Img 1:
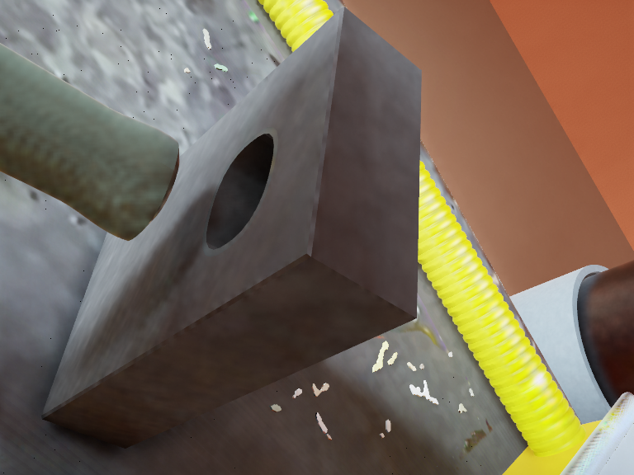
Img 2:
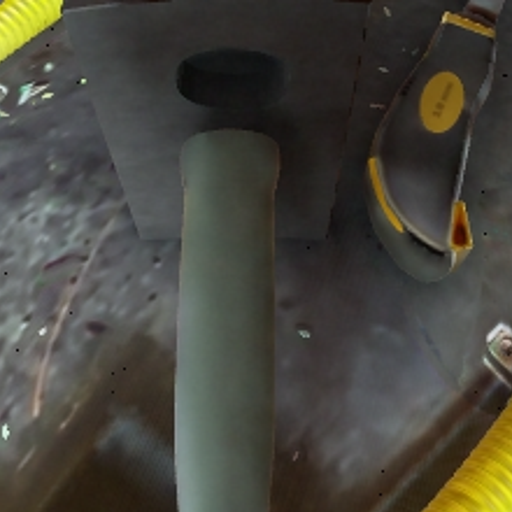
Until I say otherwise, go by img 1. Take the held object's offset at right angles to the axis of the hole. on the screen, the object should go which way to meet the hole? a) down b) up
b
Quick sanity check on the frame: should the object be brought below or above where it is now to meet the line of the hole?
Above
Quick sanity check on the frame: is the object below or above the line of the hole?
Below
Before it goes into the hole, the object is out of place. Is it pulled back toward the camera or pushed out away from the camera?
Pushed out
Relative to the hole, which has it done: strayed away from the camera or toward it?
away
